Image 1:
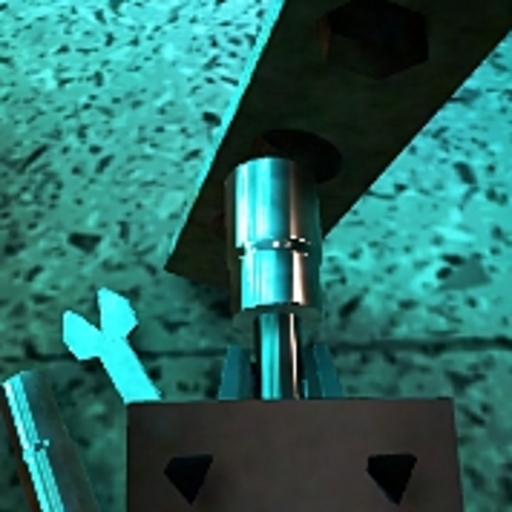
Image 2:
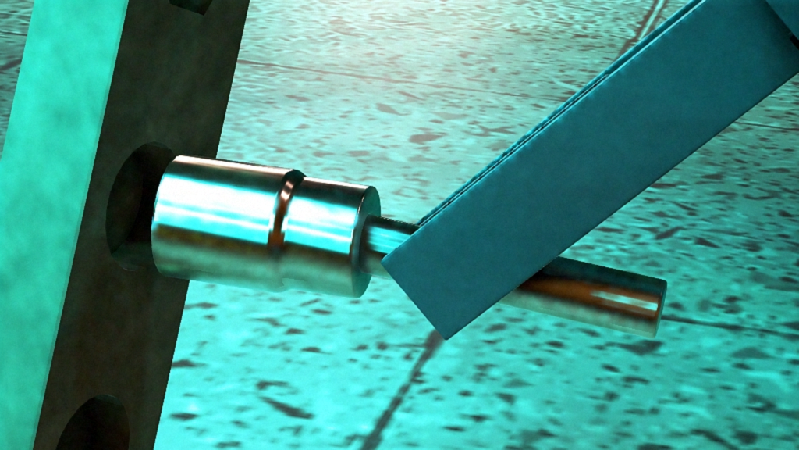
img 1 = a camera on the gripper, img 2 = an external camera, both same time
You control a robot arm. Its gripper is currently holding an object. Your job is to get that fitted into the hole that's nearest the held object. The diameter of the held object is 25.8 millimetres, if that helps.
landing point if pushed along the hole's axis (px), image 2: (130, 204)
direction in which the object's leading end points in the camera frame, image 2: [-0.97, -0.14, 0.21]
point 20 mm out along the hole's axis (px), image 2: (223, 225)
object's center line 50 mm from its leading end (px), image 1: (279, 352)
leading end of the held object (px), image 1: (270, 182)
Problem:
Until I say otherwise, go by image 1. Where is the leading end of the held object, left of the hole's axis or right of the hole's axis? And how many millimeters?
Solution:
left, 5.6 mm
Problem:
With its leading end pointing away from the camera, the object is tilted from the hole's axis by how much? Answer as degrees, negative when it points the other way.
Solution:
2
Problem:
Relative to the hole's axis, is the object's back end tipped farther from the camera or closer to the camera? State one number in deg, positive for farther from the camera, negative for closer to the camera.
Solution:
-2
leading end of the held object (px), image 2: (172, 214)
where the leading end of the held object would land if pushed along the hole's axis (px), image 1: (277, 151)
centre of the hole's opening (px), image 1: (295, 157)
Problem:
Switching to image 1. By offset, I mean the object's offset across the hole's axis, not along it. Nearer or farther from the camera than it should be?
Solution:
nearer
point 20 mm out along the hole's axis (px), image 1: (283, 215)
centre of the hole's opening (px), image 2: (144, 206)
